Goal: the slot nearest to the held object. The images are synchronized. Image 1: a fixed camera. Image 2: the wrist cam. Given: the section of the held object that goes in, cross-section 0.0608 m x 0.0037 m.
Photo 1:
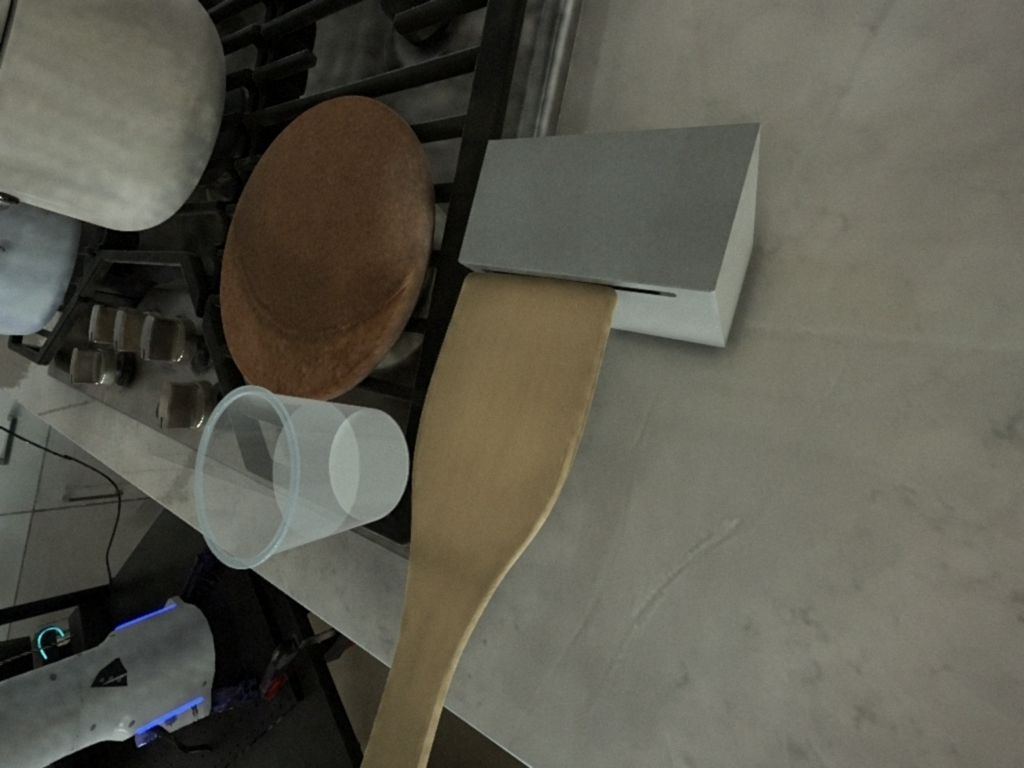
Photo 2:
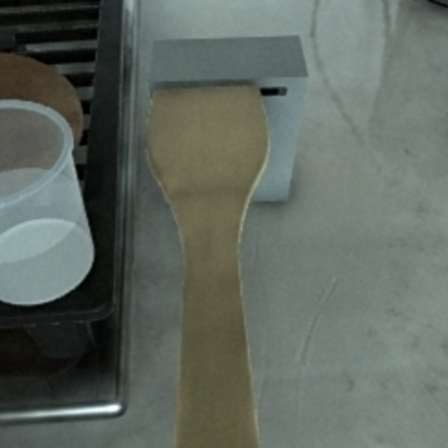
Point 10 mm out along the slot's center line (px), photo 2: (224, 103)
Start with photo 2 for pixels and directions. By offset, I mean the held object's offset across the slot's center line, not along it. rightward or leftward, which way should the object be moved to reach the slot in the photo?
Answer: rightward
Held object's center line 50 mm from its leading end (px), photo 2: (207, 137)
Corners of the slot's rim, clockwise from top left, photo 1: (490, 270), (659, 291), (661, 295), (496, 274)
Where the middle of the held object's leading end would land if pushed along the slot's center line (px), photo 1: (537, 275)
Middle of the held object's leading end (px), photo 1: (536, 277)
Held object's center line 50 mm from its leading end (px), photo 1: (496, 417)
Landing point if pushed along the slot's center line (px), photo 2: (205, 88)
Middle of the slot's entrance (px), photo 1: (568, 281)
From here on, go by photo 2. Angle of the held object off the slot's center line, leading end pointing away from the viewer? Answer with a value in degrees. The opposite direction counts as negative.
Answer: 4
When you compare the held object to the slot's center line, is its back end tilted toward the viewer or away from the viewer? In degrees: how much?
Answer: Toward, 4°
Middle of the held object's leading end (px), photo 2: (205, 89)
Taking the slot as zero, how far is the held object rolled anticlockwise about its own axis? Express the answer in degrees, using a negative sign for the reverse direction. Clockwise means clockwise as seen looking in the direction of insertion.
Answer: 1
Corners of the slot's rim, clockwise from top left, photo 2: (170, 90), (279, 87), (278, 95), (170, 98)
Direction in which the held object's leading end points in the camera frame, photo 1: [0.28, -0.96, 0.04]
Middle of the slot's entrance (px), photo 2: (224, 93)
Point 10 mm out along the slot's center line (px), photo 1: (560, 310)
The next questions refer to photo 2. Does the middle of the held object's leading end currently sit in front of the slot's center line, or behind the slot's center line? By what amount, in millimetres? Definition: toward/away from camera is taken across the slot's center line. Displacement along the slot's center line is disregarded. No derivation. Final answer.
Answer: In front, 3 mm
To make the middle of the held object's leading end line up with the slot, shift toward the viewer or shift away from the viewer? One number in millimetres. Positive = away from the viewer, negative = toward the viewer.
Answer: 3
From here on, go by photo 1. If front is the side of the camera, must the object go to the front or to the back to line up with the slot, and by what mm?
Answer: To the front, 2 mm.
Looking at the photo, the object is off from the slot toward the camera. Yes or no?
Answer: No
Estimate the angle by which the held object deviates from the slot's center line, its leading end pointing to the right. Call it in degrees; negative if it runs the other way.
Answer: 1
